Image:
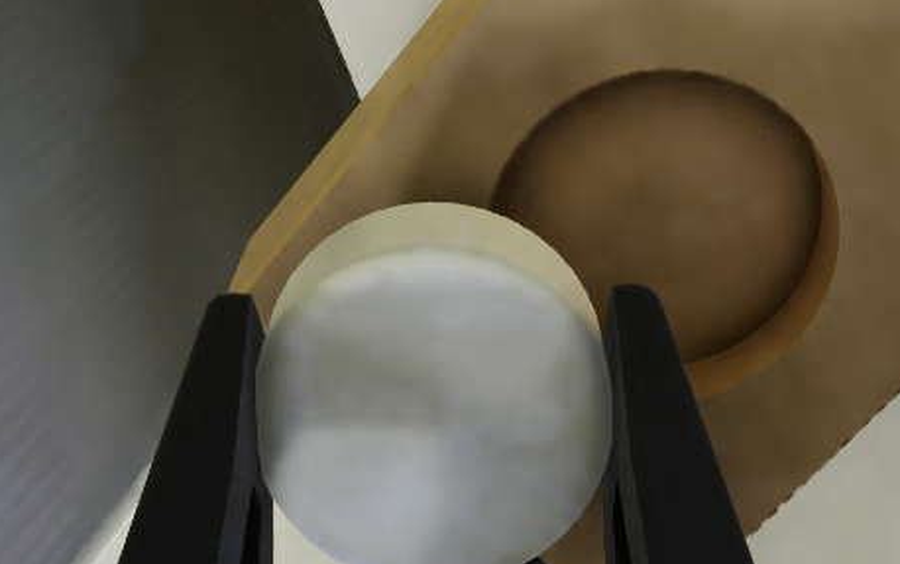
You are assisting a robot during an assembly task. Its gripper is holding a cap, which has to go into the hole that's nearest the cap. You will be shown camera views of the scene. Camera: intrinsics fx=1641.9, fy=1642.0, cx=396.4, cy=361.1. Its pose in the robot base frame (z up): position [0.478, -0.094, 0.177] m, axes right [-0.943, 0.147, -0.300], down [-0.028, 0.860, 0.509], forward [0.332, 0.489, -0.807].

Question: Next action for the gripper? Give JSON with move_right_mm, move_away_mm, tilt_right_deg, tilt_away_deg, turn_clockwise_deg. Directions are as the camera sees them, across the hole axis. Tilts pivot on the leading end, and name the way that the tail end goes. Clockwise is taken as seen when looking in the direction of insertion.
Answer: {"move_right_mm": 22.1, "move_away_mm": -3.7, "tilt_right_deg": -1, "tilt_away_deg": 5, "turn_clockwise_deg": 0}
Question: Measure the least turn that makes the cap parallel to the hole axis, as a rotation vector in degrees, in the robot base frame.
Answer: [-5, 2, -1]
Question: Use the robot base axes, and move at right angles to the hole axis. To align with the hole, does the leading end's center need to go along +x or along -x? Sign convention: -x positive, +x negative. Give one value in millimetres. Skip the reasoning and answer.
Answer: 21.3
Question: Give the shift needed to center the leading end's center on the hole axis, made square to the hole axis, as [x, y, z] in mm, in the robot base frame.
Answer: [-21.3, -3.3, -6.4]
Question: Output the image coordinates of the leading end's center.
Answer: [433, 367]
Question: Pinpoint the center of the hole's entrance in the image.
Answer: [660, 243]
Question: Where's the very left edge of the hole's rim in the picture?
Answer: [484, 261]
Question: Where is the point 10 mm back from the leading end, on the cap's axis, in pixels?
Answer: [431, 405]
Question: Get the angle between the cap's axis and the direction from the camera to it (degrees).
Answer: 19
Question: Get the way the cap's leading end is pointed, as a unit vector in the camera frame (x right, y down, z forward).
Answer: [0.04, -0.31, 0.95]
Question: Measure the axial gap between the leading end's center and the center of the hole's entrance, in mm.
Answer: 16.5
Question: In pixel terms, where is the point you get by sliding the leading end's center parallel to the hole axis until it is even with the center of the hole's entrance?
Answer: [438, 301]
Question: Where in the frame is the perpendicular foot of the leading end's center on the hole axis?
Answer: [678, 305]
